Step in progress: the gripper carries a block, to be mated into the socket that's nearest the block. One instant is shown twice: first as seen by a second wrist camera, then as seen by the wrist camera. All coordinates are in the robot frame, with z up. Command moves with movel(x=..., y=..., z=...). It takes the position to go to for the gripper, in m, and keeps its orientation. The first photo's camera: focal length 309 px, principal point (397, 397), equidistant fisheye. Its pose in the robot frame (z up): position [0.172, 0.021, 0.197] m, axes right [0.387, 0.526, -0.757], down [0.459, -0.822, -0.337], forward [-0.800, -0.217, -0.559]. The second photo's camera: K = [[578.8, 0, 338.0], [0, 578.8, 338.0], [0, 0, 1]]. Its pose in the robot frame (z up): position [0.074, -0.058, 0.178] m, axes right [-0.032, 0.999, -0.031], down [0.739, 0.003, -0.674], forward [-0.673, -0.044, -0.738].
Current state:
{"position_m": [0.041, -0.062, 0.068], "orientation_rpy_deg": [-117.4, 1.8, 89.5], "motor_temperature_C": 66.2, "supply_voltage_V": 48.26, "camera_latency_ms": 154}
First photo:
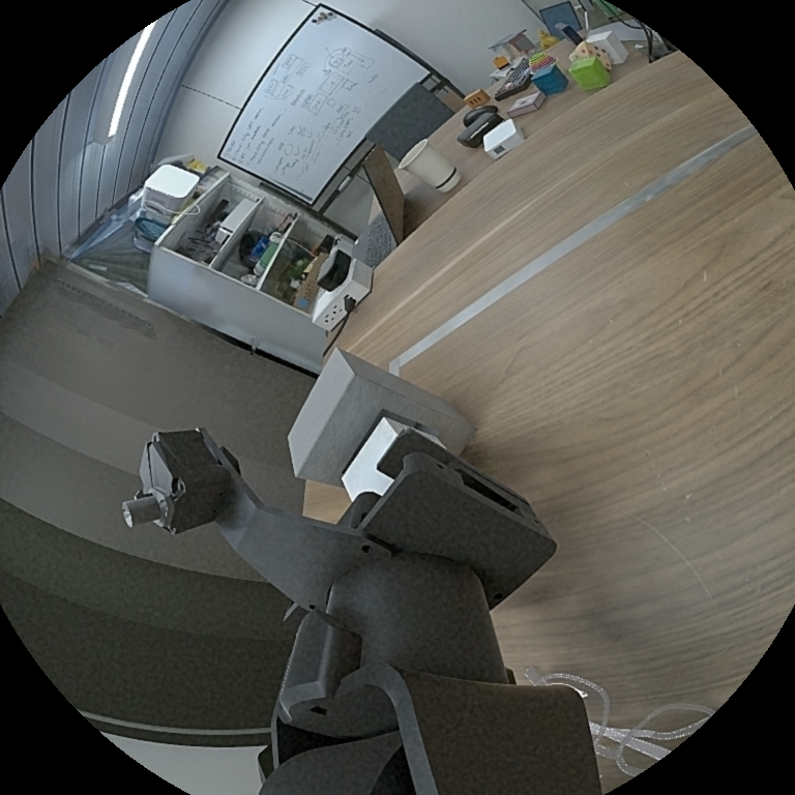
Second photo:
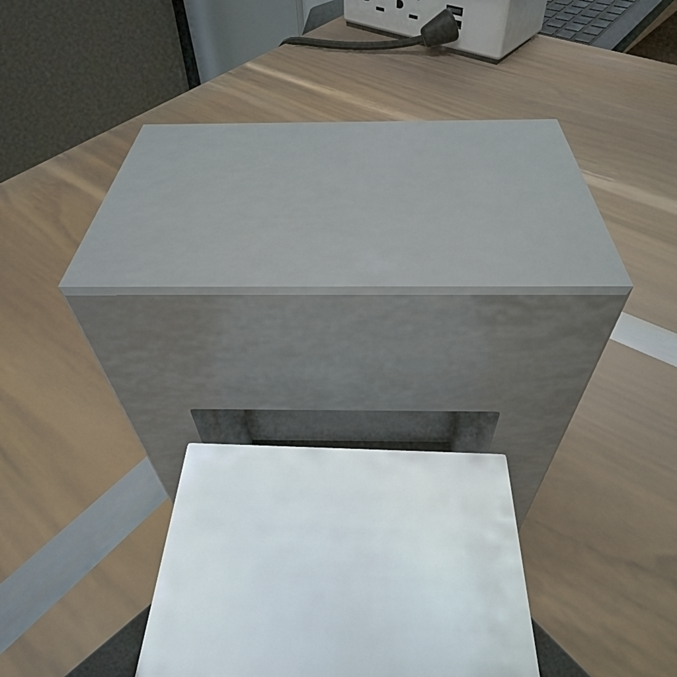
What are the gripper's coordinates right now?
[0.041, -0.062, 0.068]
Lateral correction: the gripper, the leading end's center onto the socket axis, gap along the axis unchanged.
movel(x=0.041, y=-0.062, z=0.063)
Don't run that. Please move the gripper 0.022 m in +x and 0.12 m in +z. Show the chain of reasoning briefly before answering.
Now at [0.041, -0.062, 0.068]
Move by [0.022, 0.000, 0.120]
x: 0.041 + 0.022 = 0.063
y: -0.062 + 0.000 = -0.062
z: 0.068 + 0.120 = 0.188
Final answer: movel(x=0.063, y=-0.062, z=0.188)
